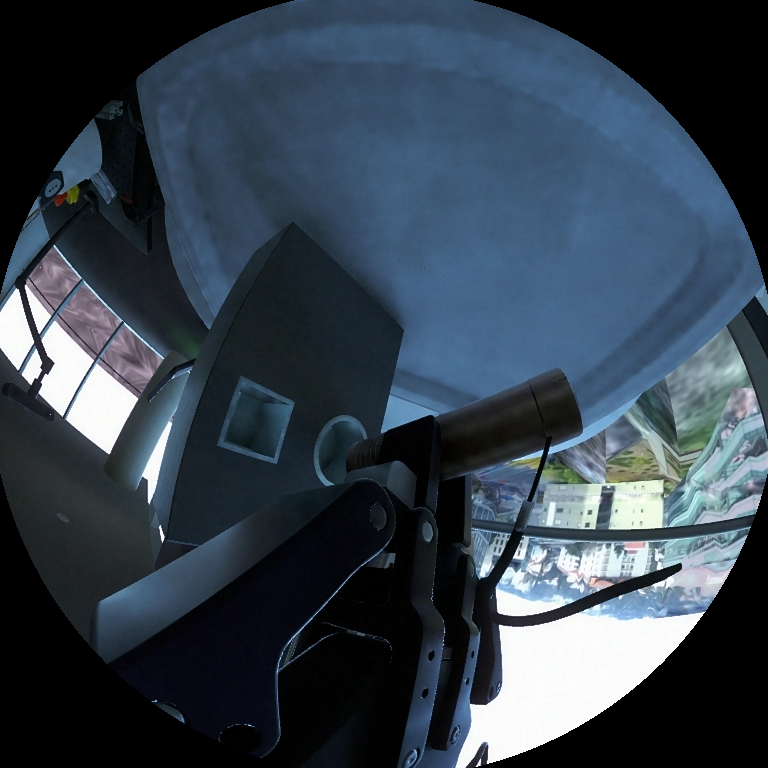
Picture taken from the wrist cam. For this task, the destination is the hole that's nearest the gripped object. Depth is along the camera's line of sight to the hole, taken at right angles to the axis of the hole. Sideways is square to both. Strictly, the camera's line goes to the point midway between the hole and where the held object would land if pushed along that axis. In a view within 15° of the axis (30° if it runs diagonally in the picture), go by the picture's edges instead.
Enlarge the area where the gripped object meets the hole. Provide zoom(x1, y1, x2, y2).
zoom(270, 330, 610, 670)
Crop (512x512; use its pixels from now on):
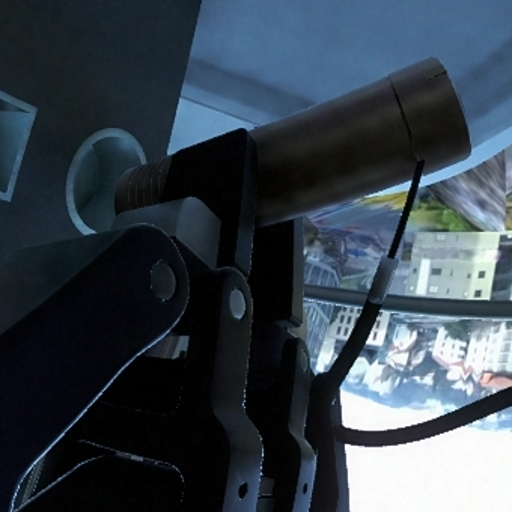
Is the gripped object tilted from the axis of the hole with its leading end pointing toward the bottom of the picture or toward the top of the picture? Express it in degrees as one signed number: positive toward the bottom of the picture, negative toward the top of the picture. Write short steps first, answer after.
Leading end at (143, 211)
50 mm back along its center line: (298, 165)
If it were straight, that would be at (301, 240)
The difference has a component of 74.7 px toward the top of the picture
At about 4.03 px/mm, that's 74.7 / 4.03 = 18.5 mm
Its back end leans asin(18.5 / 50) = 22° that way, so its leading end points toward the bottom of the picture
Answer: +22
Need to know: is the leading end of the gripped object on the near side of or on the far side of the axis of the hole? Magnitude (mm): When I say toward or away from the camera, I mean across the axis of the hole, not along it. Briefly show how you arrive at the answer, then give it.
Leading end at (143, 211), hole at (111, 185)
Gap along the axis ≈ 12.1 mm
Pushed straight in, it lands at (115, 204)
Its miss has a component of 8.5 px to the far side
Scale that way ≈ 2.15 px/mm
Offset = 8.5 / 2.15 = 4.0 mm
Answer: 4.0 mm to the far side
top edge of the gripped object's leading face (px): (139, 169)
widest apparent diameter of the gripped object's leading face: 89 px
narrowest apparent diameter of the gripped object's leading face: 55 px
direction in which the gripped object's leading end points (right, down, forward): [-0.81, 0.38, 0.46]
